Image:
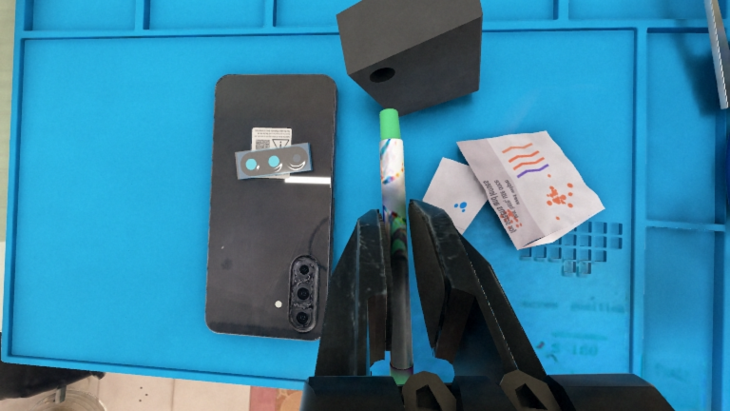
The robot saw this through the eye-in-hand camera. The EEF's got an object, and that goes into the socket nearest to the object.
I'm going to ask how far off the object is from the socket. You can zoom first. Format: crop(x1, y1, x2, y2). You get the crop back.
crop(250, 50, 420, 220)
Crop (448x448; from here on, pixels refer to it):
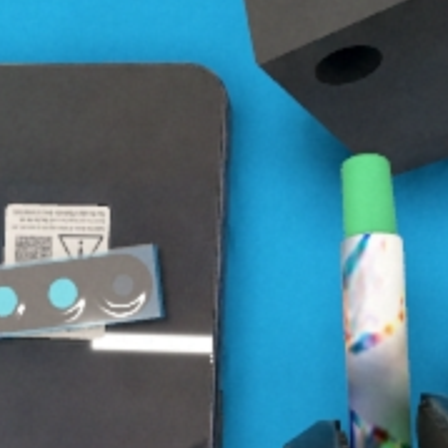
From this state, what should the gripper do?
Tilt the object's rear end 8° right, pivoting on its leading end. Move the object 1.8 mm to the far side. Then guide it straight in.
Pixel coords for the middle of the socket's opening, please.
[348, 66]
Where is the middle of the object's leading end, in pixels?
[365, 161]
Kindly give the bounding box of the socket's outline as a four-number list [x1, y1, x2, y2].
[314, 45, 382, 84]
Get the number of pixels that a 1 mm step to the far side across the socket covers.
3.3
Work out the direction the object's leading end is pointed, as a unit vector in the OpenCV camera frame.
[-0.04, -1.00, 0.01]
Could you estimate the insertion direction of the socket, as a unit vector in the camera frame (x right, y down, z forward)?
[-0.18, -0.98, 0.02]
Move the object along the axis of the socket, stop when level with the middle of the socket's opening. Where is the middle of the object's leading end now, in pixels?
[346, 60]
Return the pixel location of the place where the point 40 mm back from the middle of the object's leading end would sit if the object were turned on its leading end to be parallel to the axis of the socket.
[415, 423]
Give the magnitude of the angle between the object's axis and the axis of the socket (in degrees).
8°
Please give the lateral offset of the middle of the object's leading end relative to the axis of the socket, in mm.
1.8 mm
